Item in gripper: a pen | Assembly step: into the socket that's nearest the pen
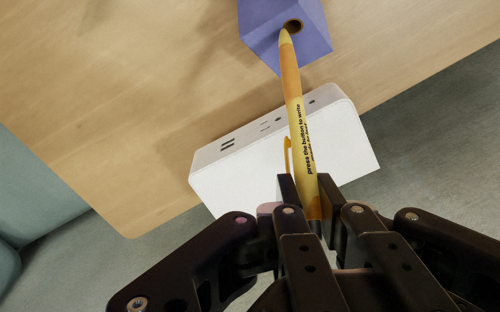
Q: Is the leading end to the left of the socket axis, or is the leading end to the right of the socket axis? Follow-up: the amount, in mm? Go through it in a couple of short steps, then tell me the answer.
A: Leading end at (283, 30), socket at (292, 26)
Gap along the axis ≈ 2.1 mm
Pushed straight in, it lands at (283, 28)
Its miss has a component of 10.0 px to the left
Scale that way ≈ 1.55 px/mm
Offset = 10.0 / 1.55 = 6.5 mm
Answer: 6.5 mm left
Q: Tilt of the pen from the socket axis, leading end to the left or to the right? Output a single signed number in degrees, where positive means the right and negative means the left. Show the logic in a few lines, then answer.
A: Leading end at (283, 30)
50 mm back along its center line: (292, 90)
If it were straight, that would be at (292, 92)
The difference has a component of 0.1 px to the left
At about 1.73 px/mm, that's 0.1 / 1.73 = 0.1 mm
Its rear end leans asin(0.1 / 50) = 0° that way
Answer: 0
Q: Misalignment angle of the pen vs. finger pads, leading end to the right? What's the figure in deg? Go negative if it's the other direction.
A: -2
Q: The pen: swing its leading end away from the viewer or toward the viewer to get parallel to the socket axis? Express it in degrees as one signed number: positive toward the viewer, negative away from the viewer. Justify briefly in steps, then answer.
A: Leading end at (283, 30)
50 mm back along its center line: (292, 90)
If it were straight, that would be at (292, 92)
The difference has a component of 1.8 px toward the viewer
At about 1.04 px/mm, that's 1.8 / 1.04 = 1.7 mm
Its rear end leans asin(1.7 / 50) = 2° that way, so its leading end points away from the viewer
Answer: 2
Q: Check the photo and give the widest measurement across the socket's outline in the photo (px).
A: 17
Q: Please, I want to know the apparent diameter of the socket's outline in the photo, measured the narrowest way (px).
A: 13
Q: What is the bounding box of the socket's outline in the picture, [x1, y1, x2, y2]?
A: [284, 19, 301, 33]
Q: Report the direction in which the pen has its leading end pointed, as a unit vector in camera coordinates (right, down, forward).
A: [-0.06, -0.87, 0.48]
